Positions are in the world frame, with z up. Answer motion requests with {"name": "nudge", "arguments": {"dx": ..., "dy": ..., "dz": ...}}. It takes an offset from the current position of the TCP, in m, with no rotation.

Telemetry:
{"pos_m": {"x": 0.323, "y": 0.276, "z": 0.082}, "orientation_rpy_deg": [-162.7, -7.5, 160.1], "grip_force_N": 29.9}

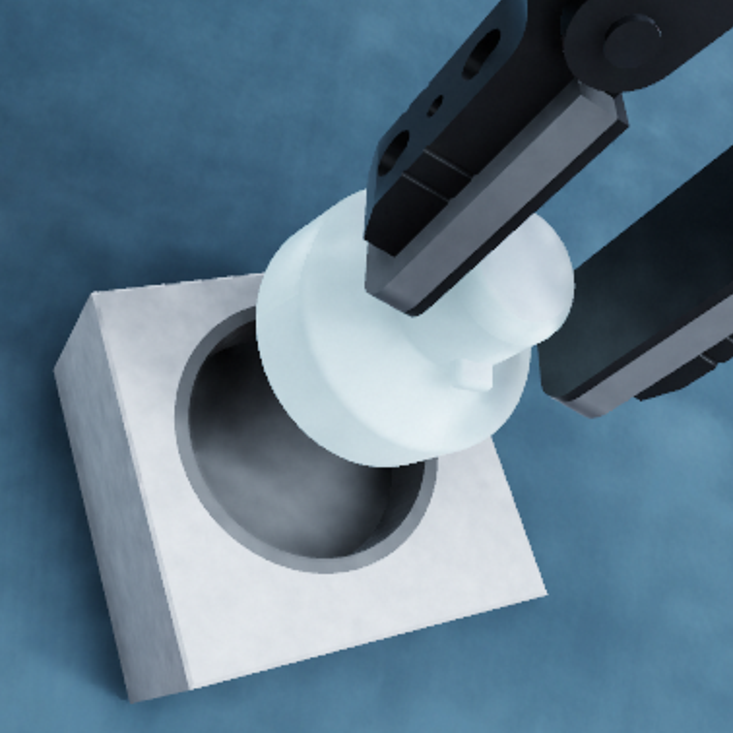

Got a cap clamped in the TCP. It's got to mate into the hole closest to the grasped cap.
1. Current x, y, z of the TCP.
{"x": 0.323, "y": 0.276, "z": 0.082}
